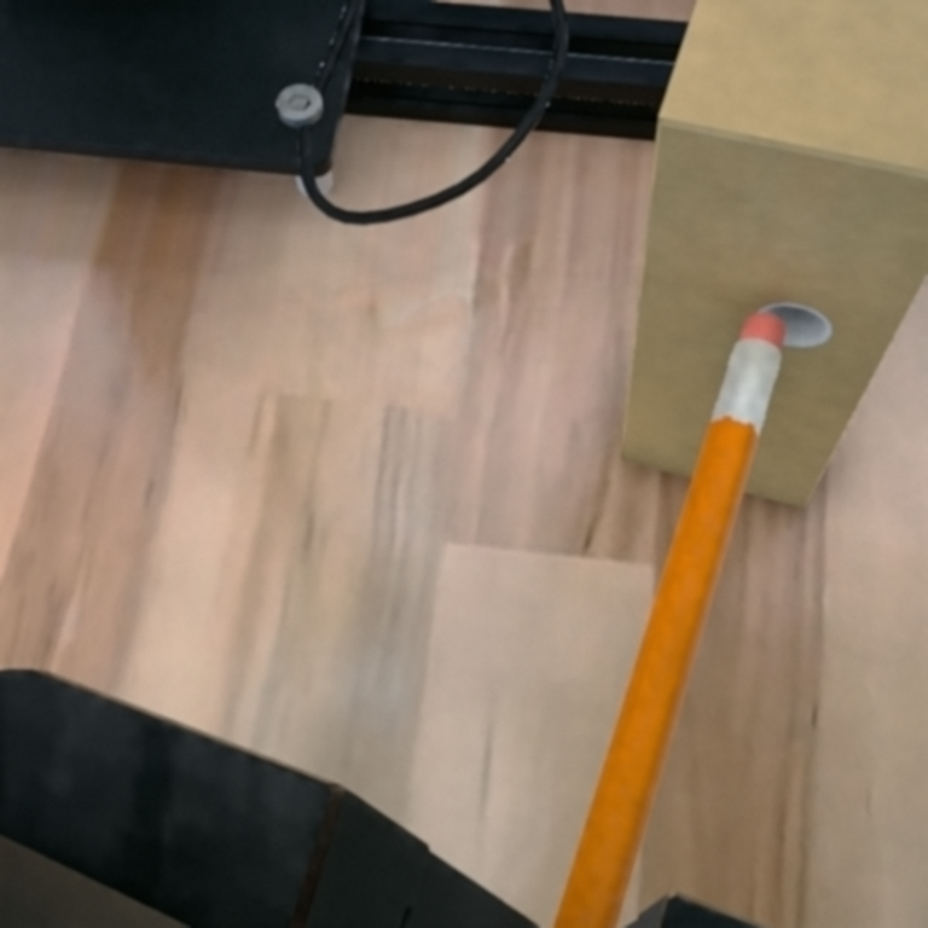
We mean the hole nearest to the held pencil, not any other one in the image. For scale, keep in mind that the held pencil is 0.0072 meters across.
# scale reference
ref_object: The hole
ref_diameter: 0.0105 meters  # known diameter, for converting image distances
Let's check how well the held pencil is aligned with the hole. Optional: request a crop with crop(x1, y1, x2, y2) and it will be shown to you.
crop(580, 190, 920, 530)
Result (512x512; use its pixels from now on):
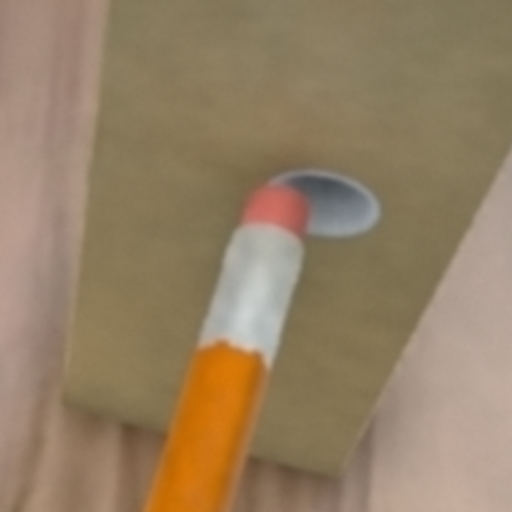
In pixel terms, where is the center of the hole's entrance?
x=320, y=204
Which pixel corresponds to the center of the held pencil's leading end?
x=281, y=199
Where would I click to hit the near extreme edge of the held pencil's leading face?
x=285, y=181
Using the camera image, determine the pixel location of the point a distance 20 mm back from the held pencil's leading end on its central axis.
x=230, y=368
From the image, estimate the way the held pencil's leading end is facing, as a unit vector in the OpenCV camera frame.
[0.35, -0.85, 0.39]
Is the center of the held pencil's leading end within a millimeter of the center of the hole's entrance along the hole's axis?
no
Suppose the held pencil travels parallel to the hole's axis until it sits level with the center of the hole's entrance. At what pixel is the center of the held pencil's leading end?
x=289, y=170
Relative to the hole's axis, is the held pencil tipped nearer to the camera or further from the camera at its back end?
nearer
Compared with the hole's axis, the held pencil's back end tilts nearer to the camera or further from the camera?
nearer
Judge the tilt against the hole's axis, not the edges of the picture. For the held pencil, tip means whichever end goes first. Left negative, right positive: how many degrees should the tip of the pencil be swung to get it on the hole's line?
-2°
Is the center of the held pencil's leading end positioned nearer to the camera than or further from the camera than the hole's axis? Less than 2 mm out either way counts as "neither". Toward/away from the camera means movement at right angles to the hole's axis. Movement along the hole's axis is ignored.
nearer
